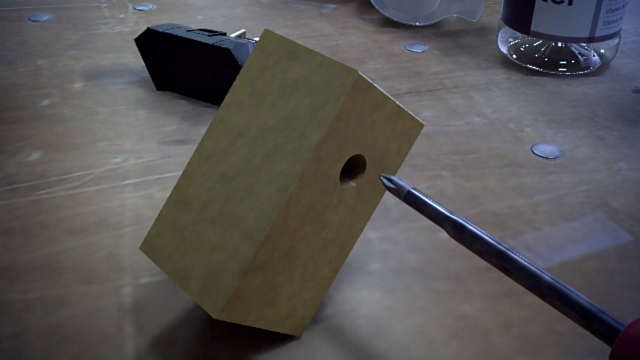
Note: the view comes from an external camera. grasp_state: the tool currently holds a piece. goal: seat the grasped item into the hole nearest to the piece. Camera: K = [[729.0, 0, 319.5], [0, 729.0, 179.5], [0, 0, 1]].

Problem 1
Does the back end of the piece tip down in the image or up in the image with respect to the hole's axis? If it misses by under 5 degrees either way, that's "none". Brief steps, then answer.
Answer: Leading end at x=380, y=176
50 mm back along its center line: x=529, y=275
If it were straight, that would be at x=533, y=263
The difference has a component of 12.7 px down in the image
At about 4.23 px/mm, that's 12.7 / 4.23 = 3.0 mm
Its back end leans asin(3.0 / 50) = 3° that way, so its leading end points up in the image
=> none

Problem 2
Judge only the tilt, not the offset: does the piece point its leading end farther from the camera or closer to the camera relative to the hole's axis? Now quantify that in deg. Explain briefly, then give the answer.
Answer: If it were straight, the piece would be seen about 55° from end-on
It's seen about 58° from end-on
Its back end leans 58 - 55 = 3° farther from the camera, so its leading end points closer to the camera
=> closer, 3 degrees
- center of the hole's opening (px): x=353, y=171
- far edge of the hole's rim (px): x=362, y=176
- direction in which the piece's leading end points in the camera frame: [-0.66, -0.48, 0.59]
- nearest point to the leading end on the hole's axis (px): x=375, y=183
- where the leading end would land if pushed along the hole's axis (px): x=358, y=163
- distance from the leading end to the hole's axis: 2.8 mm
